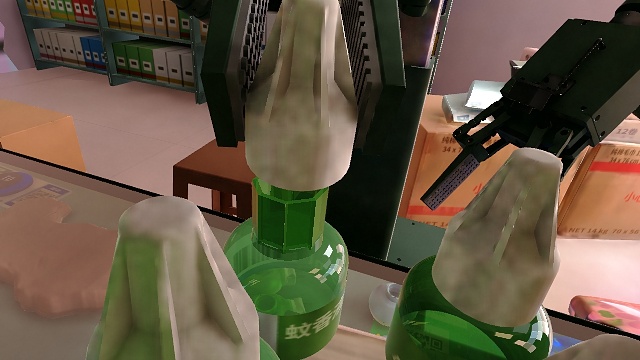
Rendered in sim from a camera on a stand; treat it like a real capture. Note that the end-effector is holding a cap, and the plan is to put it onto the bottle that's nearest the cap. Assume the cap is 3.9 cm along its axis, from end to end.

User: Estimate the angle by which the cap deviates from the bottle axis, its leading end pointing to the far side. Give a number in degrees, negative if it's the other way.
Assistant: +14
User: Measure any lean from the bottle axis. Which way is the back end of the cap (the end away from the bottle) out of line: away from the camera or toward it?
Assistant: Toward it
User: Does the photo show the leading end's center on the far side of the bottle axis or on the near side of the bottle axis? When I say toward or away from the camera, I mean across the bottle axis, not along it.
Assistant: Near side
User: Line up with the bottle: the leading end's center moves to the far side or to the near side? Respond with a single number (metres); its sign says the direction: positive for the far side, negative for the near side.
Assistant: +0.003
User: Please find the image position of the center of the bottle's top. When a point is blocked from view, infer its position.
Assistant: (290, 183)
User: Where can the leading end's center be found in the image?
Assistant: (298, 155)
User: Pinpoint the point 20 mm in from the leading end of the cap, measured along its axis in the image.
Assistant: (304, 85)
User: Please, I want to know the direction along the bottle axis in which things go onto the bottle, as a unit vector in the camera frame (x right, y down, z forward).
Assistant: [-0.09, 0.87, 0.49]
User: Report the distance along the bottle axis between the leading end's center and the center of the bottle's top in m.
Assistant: 0.010 m
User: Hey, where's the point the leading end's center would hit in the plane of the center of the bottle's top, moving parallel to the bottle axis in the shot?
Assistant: (296, 189)
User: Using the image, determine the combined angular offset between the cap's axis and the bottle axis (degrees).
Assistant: 14 degrees
